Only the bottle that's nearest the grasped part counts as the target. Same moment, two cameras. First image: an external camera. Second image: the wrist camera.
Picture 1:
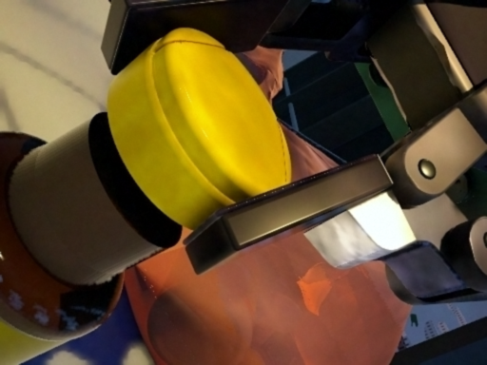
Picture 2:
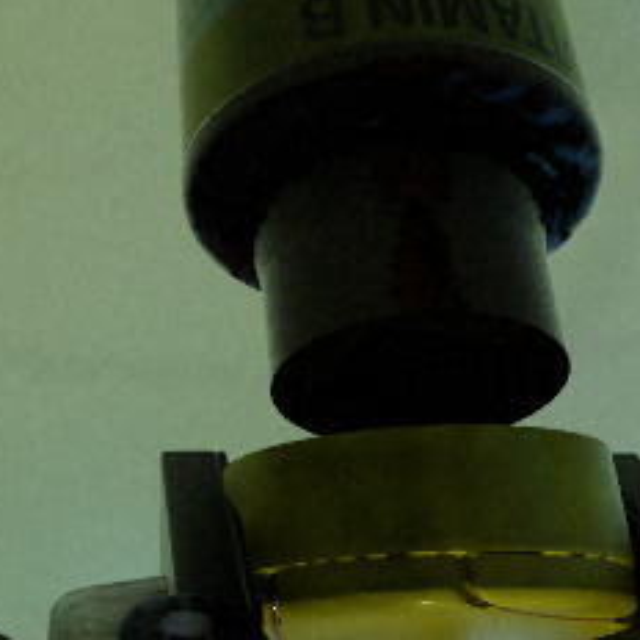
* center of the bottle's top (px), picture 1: (140, 178)
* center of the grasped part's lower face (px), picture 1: (180, 147)
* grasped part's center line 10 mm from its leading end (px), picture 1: (216, 125)
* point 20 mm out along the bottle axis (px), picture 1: (219, 135)
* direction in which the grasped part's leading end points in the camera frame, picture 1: [-0.78, 0.43, 0.45]
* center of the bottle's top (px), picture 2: (417, 383)
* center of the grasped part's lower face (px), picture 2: (412, 466)
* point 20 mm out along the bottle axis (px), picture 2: (445, 564)
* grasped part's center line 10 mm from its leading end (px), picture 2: (423, 567)
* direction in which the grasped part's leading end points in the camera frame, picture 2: [-0.01, -0.91, 0.42]
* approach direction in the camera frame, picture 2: [0.01, -0.79, 0.61]
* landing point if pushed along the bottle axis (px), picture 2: (399, 375)
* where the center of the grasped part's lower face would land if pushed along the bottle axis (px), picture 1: (140, 169)
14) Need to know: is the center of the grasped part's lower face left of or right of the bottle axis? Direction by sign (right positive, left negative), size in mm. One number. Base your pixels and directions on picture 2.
-1.8
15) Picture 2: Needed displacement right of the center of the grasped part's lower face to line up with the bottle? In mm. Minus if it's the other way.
1.8
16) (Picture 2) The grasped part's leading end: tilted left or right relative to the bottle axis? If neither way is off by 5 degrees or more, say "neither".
neither
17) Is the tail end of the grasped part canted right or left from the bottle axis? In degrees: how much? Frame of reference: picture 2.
2 degrees left
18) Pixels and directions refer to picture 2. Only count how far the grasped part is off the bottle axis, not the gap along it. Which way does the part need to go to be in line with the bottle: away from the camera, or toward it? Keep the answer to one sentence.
It needs to go away from the camera.
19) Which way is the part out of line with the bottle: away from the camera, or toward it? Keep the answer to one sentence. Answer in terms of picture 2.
It is out of line toward the camera.
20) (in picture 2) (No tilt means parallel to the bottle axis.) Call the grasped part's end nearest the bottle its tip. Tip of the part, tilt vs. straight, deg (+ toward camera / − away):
13°
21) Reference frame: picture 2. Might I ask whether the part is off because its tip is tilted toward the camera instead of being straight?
Yes
